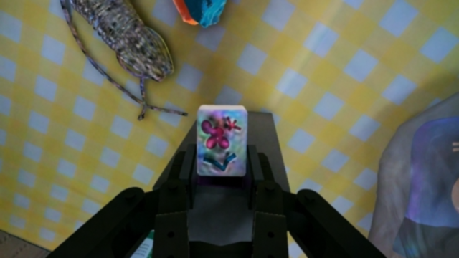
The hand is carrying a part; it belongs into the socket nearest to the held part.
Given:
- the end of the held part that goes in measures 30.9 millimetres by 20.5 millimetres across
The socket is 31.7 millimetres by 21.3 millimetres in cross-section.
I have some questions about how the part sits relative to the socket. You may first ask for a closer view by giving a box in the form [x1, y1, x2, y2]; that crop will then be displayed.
[160, 60, 310, 210]
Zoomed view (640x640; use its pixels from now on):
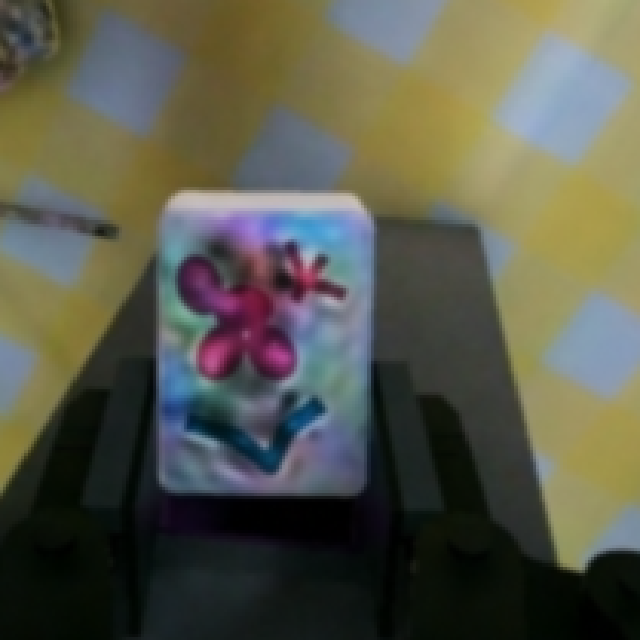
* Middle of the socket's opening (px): [257, 494]
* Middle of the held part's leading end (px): [262, 470]
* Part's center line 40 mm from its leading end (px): [270, 217]
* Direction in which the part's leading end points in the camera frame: [-0.04, 0.97, 0.24]
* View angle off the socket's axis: 55°
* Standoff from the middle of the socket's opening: 4.6 mm
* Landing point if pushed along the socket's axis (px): [260, 495]
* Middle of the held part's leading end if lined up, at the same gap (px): [258, 469]

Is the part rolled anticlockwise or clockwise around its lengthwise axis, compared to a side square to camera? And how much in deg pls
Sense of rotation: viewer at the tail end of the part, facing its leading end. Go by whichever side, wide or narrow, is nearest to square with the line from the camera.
Anticlockwise, 1°

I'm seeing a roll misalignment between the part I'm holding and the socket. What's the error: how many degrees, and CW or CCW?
7° CCW

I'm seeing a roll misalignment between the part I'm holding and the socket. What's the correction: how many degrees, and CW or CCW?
7° CW

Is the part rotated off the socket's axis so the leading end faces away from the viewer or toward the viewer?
Toward

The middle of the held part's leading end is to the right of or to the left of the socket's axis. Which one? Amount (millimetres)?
Right, 0.6 mm

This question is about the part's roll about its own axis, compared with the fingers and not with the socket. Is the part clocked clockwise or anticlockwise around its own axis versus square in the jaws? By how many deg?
0°

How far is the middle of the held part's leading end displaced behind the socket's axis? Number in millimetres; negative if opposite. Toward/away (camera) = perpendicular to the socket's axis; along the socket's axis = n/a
-0.2
